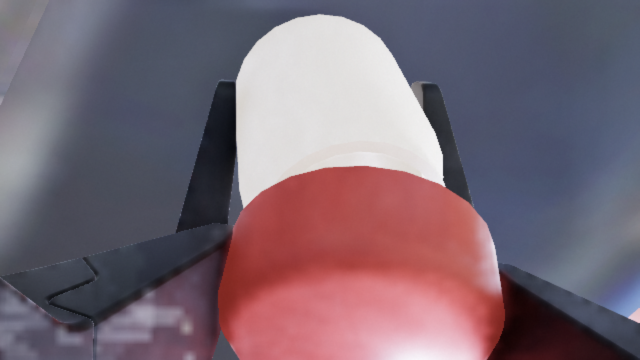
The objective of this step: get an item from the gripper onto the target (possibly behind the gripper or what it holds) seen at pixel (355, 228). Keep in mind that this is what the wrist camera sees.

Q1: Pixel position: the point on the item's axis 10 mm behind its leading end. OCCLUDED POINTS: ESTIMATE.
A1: x=357, y=314
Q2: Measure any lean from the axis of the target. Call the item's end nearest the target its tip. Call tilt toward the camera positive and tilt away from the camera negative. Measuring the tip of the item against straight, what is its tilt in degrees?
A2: +10°
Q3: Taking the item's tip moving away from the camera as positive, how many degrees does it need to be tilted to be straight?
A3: 10°
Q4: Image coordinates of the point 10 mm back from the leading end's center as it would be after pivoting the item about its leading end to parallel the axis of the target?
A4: x=371, y=304
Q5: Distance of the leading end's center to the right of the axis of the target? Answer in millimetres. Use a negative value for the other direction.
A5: -0.7
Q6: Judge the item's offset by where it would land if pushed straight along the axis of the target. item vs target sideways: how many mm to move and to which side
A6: 0.7 mm, right
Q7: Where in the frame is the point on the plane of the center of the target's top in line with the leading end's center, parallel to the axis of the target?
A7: x=351, y=227
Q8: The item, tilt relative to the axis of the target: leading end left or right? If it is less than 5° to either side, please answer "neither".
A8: right
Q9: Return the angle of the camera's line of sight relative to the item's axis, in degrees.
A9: 52
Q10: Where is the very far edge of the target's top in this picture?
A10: x=374, y=298
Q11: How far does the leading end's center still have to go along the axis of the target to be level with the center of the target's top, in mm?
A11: 9.2 mm
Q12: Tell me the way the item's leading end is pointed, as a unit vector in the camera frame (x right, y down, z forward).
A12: [0.08, -0.70, 0.71]
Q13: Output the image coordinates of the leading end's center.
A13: x=359, y=261
